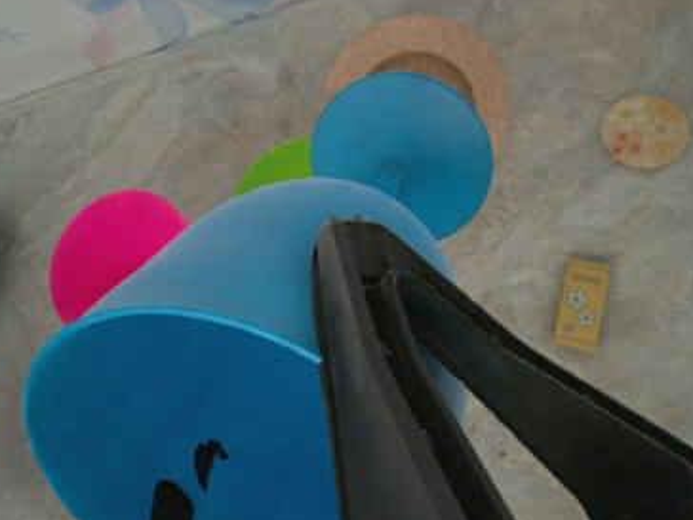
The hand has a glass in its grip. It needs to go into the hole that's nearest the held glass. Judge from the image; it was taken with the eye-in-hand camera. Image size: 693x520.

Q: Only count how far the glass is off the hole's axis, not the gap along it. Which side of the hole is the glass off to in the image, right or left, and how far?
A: Left, 6.2 mm
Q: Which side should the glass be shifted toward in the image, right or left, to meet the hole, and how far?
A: Right, 6.2 mm
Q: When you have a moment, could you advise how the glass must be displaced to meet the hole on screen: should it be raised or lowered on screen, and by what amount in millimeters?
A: Lowered, 3.4 mm
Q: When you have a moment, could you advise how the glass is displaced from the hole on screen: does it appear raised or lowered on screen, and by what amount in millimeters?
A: Raised, 3.4 mm
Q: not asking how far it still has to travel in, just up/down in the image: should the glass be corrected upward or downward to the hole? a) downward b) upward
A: a
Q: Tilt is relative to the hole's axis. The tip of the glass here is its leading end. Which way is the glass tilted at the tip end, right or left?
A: Right
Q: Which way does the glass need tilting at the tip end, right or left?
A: Left
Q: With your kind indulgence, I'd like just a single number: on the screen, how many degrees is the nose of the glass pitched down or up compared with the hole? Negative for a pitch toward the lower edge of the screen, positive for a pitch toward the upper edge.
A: +8°
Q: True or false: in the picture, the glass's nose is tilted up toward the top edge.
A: True
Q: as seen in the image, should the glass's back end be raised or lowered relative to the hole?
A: it should be raised.
